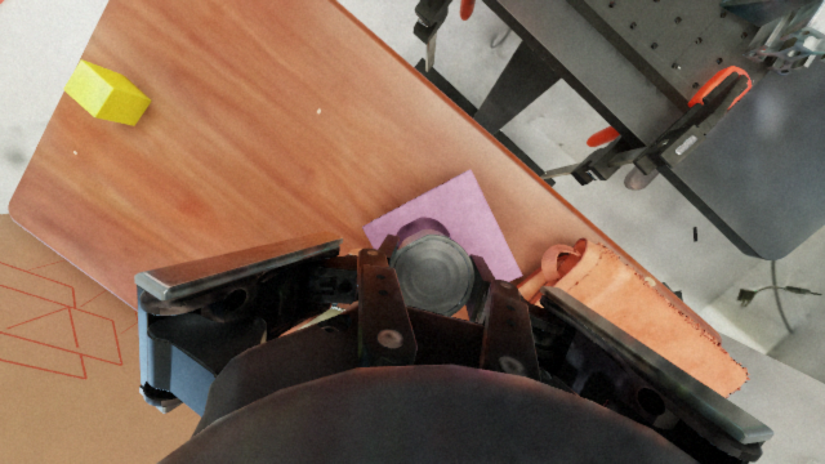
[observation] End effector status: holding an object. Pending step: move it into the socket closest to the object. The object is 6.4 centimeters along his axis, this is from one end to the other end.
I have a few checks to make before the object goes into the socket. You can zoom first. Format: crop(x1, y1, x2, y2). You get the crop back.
crop(340, 160, 490, 310)
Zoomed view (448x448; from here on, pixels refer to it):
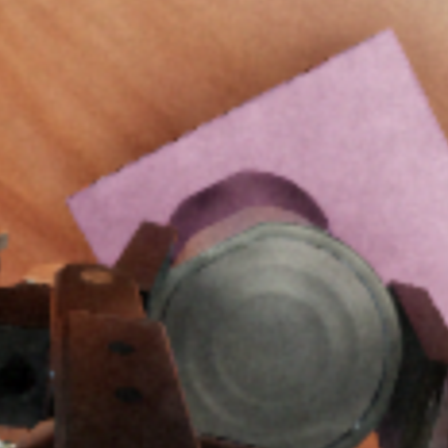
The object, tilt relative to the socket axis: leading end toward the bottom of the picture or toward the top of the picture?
down
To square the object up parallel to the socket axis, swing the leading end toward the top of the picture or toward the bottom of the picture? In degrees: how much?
up, 6.4 deg
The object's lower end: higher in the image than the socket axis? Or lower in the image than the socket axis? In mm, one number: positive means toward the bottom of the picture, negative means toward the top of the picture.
7.5
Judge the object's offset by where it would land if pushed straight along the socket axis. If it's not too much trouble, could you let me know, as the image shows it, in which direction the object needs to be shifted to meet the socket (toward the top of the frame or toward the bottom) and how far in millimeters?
Toward the top of the frame, 7.5 mm
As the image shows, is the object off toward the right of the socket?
Yes
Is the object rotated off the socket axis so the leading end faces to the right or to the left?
left
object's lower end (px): [258, 292]
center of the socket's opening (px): [247, 256]
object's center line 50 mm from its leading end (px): [268, 334]
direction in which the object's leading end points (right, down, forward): [0.02, -0.06, 1.00]
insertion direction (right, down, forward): [0.05, -0.17, 0.98]
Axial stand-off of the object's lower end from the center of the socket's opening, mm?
Unclear when looking along the axis: roughly 0 to 17 mm. A side view would settle it.
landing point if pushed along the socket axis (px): [258, 285]
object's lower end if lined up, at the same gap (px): [247, 262]
